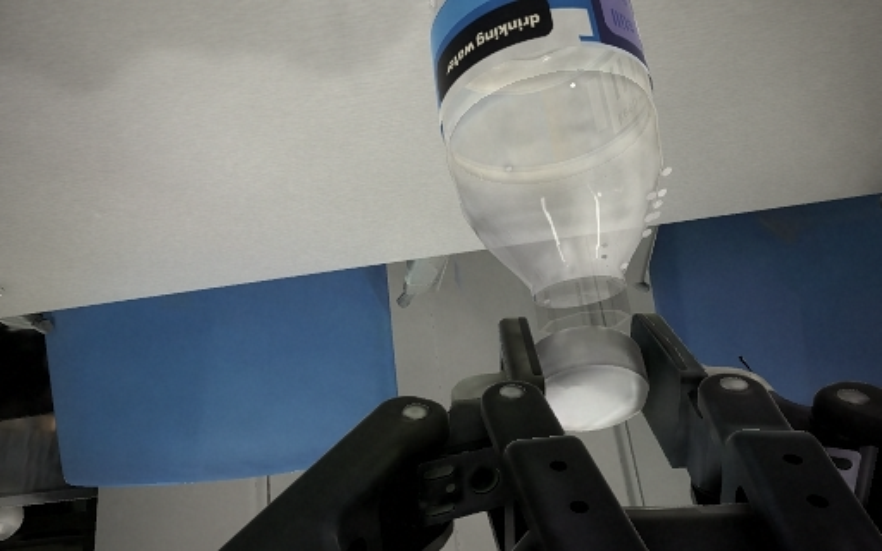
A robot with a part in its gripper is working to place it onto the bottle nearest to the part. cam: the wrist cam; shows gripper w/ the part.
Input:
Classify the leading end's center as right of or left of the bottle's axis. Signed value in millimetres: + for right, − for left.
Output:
-2.8

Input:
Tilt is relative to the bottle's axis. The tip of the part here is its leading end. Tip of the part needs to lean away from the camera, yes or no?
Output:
No

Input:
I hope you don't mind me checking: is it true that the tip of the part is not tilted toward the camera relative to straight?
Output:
Yes

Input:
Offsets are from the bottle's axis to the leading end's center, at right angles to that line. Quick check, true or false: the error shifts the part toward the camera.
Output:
True

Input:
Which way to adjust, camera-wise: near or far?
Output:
Far.
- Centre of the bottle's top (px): [584, 324]
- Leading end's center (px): [580, 360]
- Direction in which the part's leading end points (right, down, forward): [-0.01, -0.73, 0.69]
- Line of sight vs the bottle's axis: 75 degrees
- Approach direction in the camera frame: [-0.11, -0.93, 0.35]
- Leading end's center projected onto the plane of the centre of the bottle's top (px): [573, 321]
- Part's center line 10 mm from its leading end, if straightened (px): [588, 400]
